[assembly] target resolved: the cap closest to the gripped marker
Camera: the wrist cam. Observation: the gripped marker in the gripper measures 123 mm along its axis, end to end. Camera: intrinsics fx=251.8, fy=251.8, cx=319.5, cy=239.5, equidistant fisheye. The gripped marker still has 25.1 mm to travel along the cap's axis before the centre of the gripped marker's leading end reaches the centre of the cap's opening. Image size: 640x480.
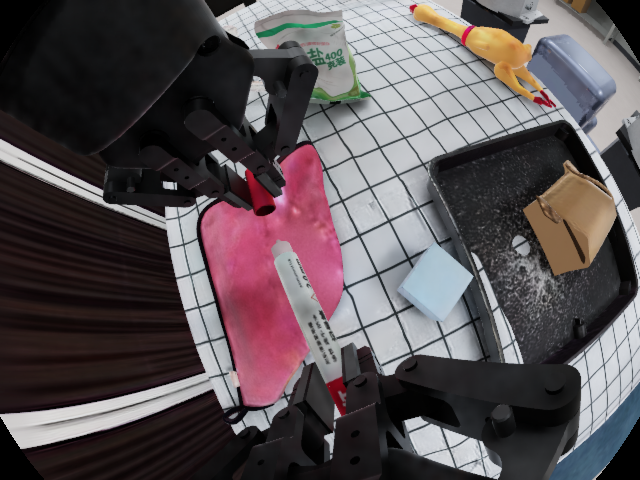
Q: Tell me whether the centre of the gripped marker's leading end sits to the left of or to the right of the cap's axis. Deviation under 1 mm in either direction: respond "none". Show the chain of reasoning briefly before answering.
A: Leading end at (277, 240), cap at (265, 210)
Gap along the axis ≈ 25.1 mm
Pushed straight in, it lands at (267, 207)
Its miss has a component of 2.6 px right
Scale that way ≈ 1.44 px/mm
Offset = 2.6 / 1.44 = 1.8 mm
Answer: right
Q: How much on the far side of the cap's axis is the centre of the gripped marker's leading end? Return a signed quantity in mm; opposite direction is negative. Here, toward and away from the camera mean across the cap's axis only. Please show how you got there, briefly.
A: Leading end at (277, 240), cap at (265, 210)
Gap along the axis ≈ 25.1 mm
Pushed straight in, it lands at (267, 207)
Its miss has a component of 2.6 px to the near side
Scale that way ≈ 0.65 px/mm
Offset = 2.6 / 0.65 = 4.0 mm
Answer: -4.0
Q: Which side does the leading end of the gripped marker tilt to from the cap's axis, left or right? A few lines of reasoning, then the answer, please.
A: Leading end at (277, 240)
50 mm back along its center line: (306, 307)
If it were straight, that would be at (303, 313)
The difference has a component of 4.9 px right
At about 1.71 px/mm, that's 4.9 / 1.71 = 2.9 mm
Its back end leans asin(2.9 / 50) = 3° that way, so its leading end points left
Answer: left
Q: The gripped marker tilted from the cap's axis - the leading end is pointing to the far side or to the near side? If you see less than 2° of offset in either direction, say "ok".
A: far side
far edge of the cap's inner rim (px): (266, 214)
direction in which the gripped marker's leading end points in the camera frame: [-0.40, -0.75, 0.53]
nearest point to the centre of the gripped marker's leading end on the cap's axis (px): (275, 243)
